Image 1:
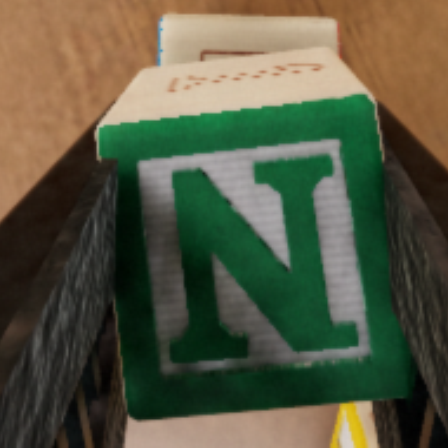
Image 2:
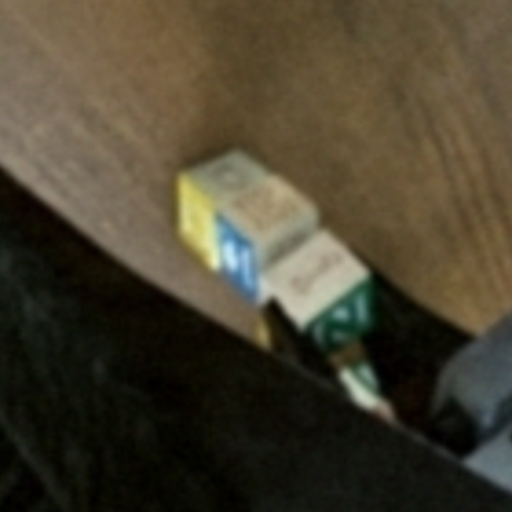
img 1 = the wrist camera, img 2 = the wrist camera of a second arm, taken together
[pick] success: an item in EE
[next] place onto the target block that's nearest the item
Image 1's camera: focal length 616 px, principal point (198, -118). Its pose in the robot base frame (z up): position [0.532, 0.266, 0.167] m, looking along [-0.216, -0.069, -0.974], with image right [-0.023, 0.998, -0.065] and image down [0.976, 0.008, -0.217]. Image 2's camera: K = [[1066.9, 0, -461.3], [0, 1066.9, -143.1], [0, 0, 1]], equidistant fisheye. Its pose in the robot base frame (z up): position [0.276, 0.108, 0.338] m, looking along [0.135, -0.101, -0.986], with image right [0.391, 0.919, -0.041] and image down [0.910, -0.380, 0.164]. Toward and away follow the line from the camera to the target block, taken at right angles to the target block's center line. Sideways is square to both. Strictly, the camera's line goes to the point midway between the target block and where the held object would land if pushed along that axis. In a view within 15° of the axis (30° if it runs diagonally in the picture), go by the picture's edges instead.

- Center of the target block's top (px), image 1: (247, 112)
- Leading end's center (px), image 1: (248, 157)
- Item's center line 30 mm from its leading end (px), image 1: (251, 257)
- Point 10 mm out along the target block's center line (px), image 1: (248, 122)
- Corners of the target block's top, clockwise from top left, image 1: (157, 14), (340, 18), (346, 219), (150, 210)
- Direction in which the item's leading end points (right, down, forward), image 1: [0.07, 0.10, 0.99]
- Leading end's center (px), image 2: (296, 276)
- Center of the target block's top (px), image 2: (288, 258)
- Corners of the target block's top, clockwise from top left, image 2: (251, 246), (318, 206), (323, 269), (257, 308)
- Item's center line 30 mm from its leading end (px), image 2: (341, 325)
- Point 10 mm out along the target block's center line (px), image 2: (303, 271)
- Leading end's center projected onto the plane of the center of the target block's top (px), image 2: (289, 270)
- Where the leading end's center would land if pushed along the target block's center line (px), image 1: (247, 151)

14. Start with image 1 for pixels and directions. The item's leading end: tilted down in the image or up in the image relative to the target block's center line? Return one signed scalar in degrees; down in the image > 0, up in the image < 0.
-6.8

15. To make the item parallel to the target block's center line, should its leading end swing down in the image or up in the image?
Down

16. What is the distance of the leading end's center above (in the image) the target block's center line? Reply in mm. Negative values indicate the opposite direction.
-5.8

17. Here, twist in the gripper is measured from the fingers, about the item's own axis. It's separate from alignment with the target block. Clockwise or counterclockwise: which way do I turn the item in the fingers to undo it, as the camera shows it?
clockwise

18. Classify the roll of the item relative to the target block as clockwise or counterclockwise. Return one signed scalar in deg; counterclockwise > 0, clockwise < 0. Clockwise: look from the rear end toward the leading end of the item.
8.3

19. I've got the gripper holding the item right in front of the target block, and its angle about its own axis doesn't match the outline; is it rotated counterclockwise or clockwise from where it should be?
It's rotated 8.3° counterclockwise from where it should be.

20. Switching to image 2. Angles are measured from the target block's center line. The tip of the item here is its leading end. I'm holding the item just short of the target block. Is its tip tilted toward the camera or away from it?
Toward the camera.

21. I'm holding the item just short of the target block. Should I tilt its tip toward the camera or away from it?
Away from the camera.
